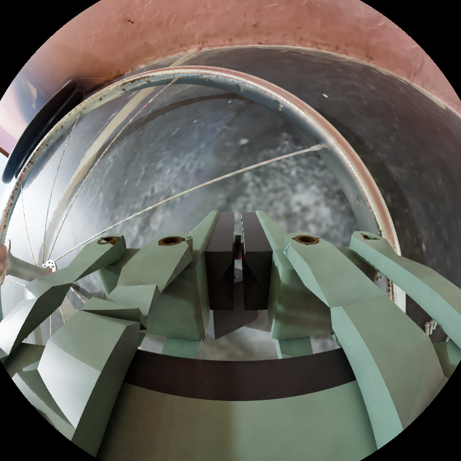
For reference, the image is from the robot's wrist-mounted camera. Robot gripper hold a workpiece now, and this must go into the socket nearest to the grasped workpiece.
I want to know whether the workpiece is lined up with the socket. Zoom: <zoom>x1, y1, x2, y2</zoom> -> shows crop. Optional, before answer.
<zoom>190, 200, 290, 300</zoom>
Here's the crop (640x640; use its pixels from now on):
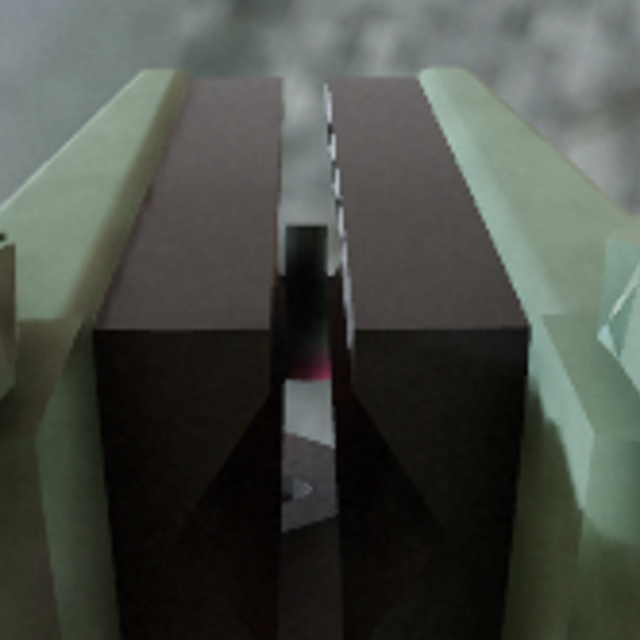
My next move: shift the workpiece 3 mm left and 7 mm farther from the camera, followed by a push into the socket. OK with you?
Not yet. That move goes the wrong way. Tilt the workpiece's back end 7 degrees closer to the camera, pivoting on its leading end. Move the workpiece 3 mm left and 7 mm closer to the camera. Then guide it straight in.
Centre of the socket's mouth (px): (268, 489)
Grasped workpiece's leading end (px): (305, 379)
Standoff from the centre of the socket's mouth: 8 mm
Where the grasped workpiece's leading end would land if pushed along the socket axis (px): (306, 462)
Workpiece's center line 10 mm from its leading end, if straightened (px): (304, 266)
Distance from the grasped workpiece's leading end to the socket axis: 7 mm
